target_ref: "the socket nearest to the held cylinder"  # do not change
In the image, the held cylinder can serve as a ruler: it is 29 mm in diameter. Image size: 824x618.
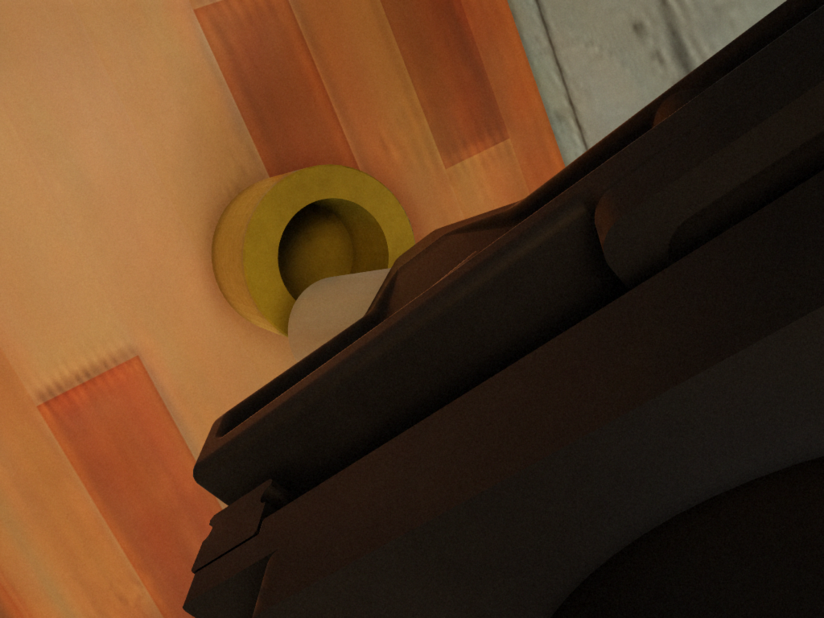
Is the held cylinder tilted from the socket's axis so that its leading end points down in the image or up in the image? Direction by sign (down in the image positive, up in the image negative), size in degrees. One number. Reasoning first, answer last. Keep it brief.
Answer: Leading end at (338, 330)
10 mm back along its center line: (354, 330)
If it were straight, that would be at (352, 334)
The difference has a component of 4.5 px up in the image
At about 3.87 px/mm, that's 4.5 / 3.87 = 1.2 mm
Its tail end leans asin(1.2 / 10) = 7° that way, so its leading end points down in the image
So: 7
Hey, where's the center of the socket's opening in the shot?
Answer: (335, 257)
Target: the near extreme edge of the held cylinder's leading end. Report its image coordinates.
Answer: (287, 322)
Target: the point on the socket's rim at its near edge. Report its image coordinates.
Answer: (278, 245)
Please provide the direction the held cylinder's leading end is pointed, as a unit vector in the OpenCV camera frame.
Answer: [-0.50, 0.02, 0.86]
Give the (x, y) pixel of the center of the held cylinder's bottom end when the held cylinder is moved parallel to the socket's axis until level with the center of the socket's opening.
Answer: (332, 328)
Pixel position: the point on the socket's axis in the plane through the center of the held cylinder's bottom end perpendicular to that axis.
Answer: (340, 257)
